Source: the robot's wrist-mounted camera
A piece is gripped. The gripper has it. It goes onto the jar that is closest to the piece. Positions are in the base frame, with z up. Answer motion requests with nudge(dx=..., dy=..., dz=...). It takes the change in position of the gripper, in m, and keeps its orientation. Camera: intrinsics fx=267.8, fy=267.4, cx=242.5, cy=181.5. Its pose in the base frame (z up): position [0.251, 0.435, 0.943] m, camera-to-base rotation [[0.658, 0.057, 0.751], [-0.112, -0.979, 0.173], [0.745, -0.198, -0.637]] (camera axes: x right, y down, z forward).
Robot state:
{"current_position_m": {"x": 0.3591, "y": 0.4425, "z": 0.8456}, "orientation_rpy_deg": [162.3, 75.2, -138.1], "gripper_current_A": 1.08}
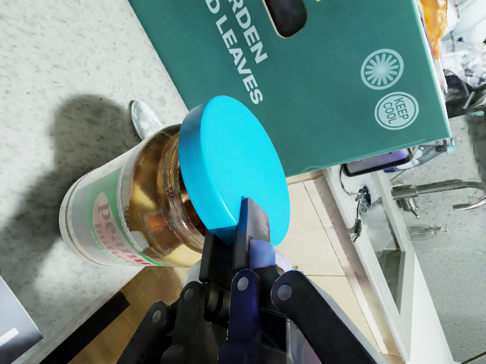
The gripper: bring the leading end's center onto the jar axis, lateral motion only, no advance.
nudge(dx=0.0073, dy=-0.0018, dz=0.0000)
